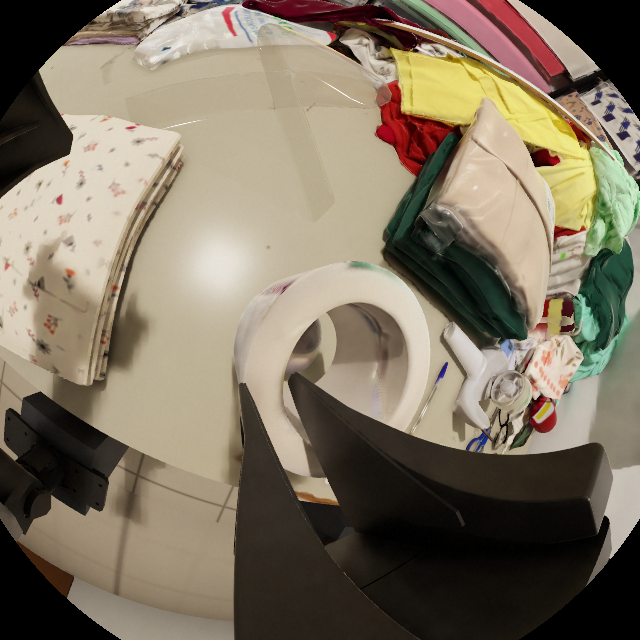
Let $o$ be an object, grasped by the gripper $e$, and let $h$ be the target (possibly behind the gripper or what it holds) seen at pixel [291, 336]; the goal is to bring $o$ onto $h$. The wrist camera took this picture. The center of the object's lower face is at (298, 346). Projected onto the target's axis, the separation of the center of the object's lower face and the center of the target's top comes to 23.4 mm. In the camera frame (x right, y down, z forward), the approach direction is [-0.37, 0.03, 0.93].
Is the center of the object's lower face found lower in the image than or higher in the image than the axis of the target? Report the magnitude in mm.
lower, 8.5 mm
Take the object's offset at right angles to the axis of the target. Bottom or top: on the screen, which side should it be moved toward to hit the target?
top
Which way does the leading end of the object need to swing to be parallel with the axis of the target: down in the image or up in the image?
down
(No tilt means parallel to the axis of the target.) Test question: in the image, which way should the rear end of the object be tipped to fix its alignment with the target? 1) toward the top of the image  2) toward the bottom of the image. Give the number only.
1
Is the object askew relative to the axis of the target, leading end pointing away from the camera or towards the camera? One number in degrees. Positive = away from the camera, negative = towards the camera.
-2
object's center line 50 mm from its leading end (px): (320, 359)
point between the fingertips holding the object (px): (265, 382)
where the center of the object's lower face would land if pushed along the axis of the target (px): (290, 345)
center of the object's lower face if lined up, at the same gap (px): (298, 336)
